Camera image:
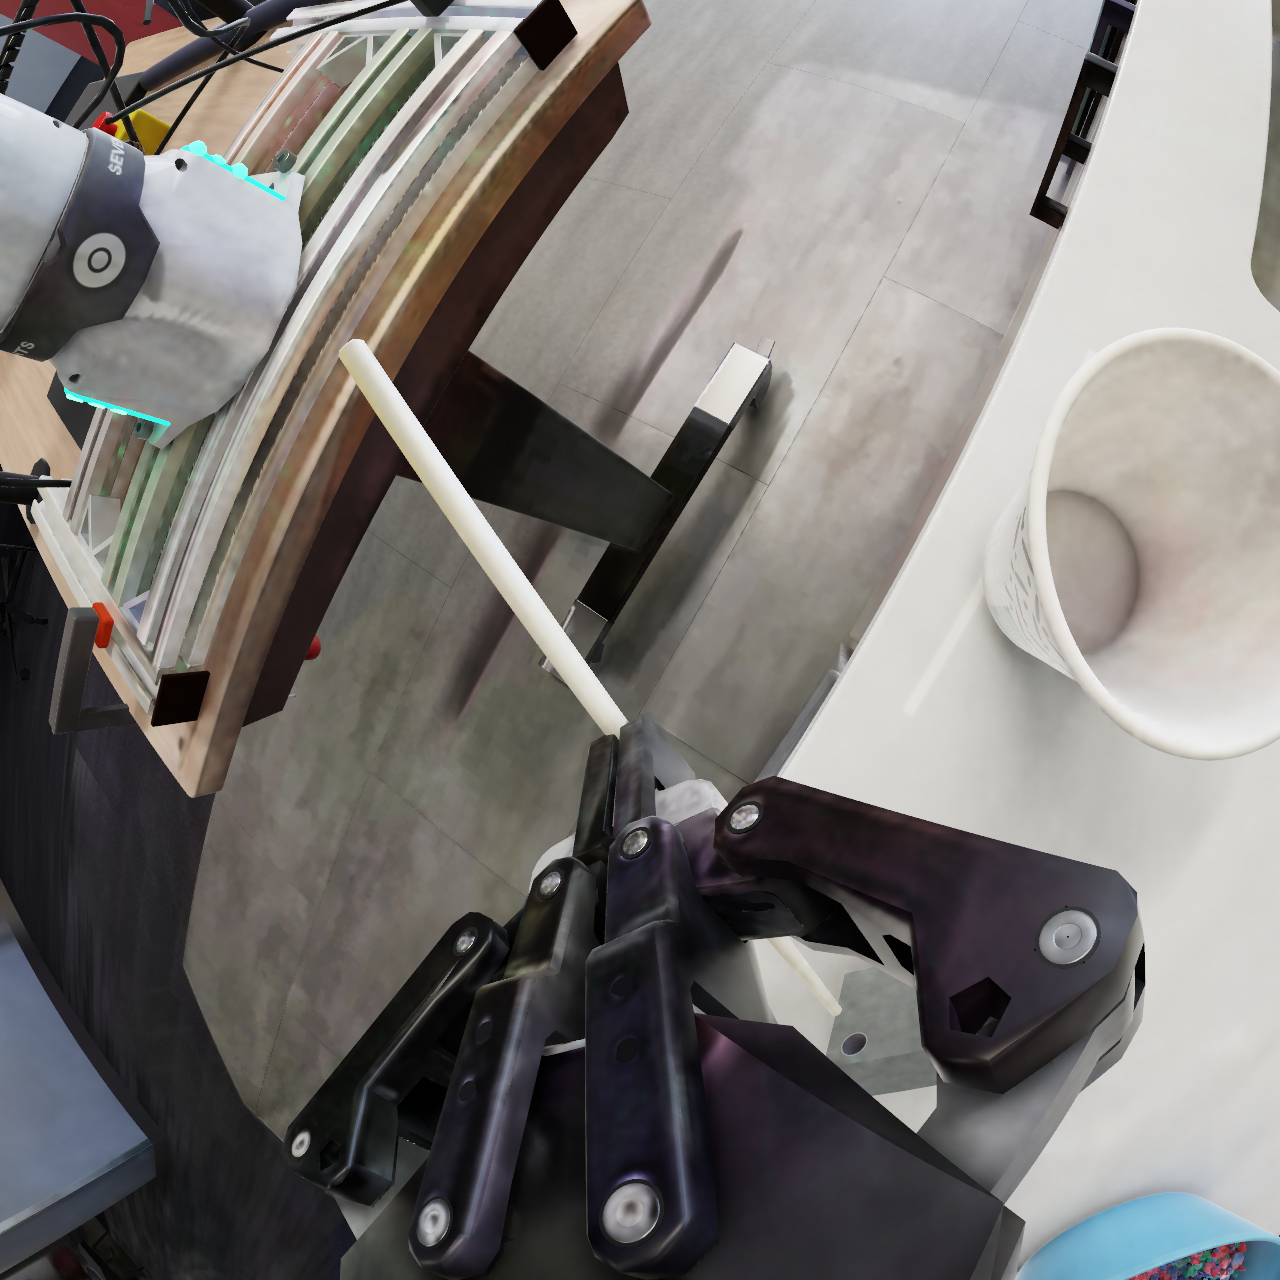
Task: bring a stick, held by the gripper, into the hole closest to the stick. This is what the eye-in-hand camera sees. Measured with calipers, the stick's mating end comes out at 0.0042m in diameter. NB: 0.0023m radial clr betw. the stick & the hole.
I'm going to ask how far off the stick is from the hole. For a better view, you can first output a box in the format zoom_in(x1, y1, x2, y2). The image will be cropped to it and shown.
zoom_in(790, 950, 940, 1100)
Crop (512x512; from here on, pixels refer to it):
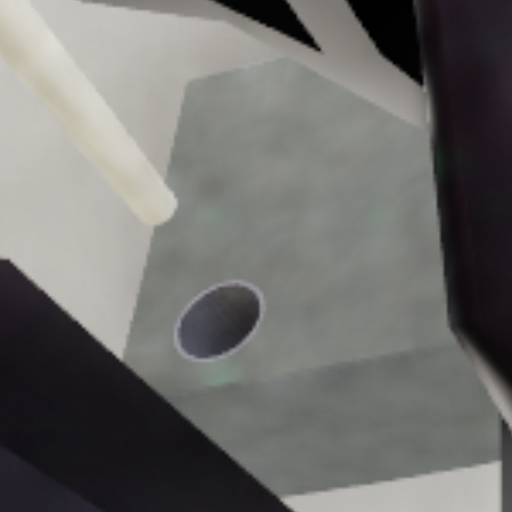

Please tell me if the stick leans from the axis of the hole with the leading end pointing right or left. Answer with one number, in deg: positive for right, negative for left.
0

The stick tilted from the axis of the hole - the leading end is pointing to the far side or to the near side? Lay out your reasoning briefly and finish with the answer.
Leading end at (160, 212)
20 mm back along its center line: (68, 96)
If it were straight, that would be at (53, 81)
The difference has a component of 19.1 px to the near side
At about 7.19 px/mm, that's 19.1 / 7.19 = 2.7 mm
Its rear end leans asin(2.7 / 20) = 8° that way, so its leading end points to the far side
Answer: Far side

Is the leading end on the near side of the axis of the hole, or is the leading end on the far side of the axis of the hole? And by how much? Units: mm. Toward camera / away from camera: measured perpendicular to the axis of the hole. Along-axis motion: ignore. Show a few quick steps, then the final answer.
Leading end at (160, 212), hole at (219, 321)
Gap along the axis ≈ 23.6 mm
Pushed straight in, it lands at (271, 344)
Its miss has a component of 51.1 px to the near side
Scale that way ≈ 7.13 px/mm
Offset = 51.1 / 7.13 = 7.2 mm
Answer: Near side, 7.2 mm

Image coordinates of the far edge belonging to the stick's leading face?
(151, 200)
